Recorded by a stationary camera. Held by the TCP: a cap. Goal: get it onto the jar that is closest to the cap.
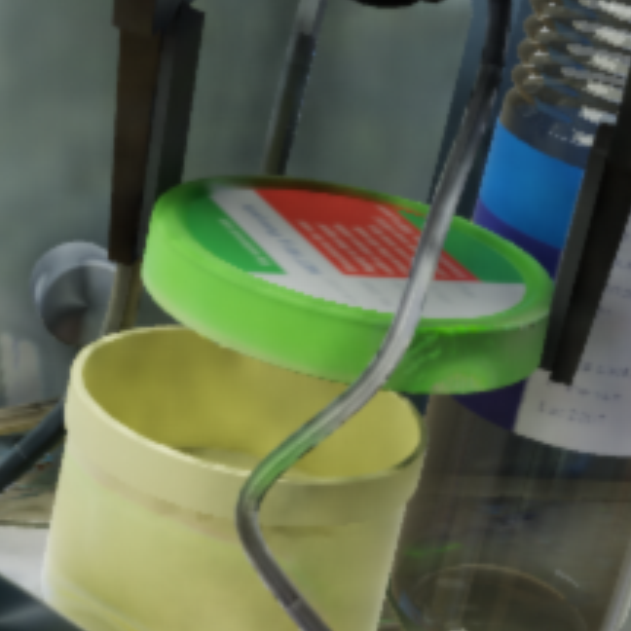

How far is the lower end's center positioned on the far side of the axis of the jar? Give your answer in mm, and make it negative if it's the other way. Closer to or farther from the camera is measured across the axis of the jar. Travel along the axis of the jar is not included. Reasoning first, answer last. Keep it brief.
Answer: Lower end at (347, 308), jar at (254, 398)
Gap along the axis ≈ 22.9 mm
Pushed straight on, it lands at (320, 424)
Its miss has a component of 11.0 px toward the camera
Scale that way ≈ 2.17 px/mm
Offset = 11.0 / 2.17 = 5.1 mm
Final answer: -5.1
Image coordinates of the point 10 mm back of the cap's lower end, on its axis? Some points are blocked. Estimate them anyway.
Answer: (358, 255)
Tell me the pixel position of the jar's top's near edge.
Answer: (235, 472)
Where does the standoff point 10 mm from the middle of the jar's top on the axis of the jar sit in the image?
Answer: (265, 348)
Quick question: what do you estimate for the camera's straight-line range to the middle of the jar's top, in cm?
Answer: 35.0 cm
